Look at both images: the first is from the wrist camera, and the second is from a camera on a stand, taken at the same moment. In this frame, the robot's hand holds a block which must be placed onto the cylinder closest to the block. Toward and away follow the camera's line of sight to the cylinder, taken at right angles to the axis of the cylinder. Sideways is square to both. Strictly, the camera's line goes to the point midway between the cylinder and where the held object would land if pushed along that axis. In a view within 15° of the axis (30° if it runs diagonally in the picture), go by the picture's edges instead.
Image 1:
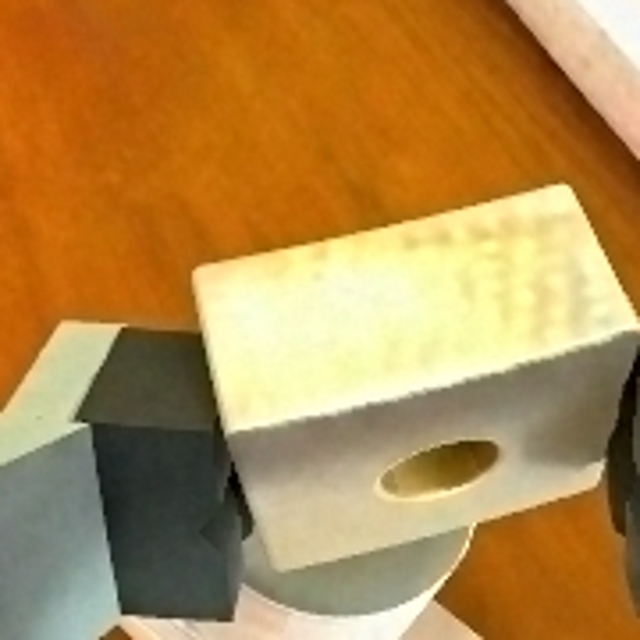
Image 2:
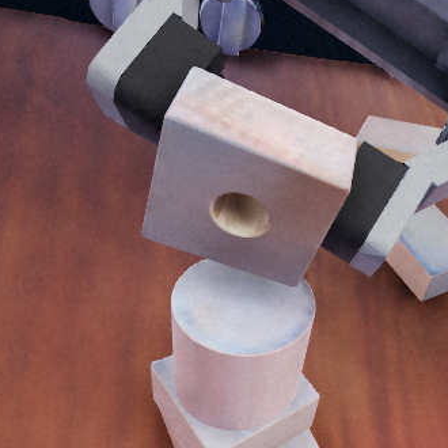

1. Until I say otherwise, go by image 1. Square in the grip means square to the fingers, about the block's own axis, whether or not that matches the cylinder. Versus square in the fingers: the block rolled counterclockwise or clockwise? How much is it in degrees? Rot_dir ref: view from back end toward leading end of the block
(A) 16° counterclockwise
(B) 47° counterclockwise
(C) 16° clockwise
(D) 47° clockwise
A
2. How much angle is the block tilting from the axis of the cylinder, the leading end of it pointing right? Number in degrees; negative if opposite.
+12
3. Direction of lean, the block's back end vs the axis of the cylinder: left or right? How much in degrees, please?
Left, 12°
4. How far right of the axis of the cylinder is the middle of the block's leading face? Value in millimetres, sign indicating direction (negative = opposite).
+6.2
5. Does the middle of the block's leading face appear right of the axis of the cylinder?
Yes
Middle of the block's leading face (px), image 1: x=416, y=466
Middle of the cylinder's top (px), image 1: x=334, y=484
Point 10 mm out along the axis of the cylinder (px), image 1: x=350, y=446
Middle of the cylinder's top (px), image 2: x=246, y=299
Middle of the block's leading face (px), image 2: x=230, y=238
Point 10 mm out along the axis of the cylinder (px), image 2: x=249, y=266
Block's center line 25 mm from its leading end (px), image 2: x=266, y=144
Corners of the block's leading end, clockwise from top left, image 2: x=165, y=186, x=307, y=238, x=296, y=290, x=139, y=238
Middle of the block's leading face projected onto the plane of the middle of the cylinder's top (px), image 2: x=228, y=281
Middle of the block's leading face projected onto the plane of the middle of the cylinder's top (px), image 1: x=390, y=513
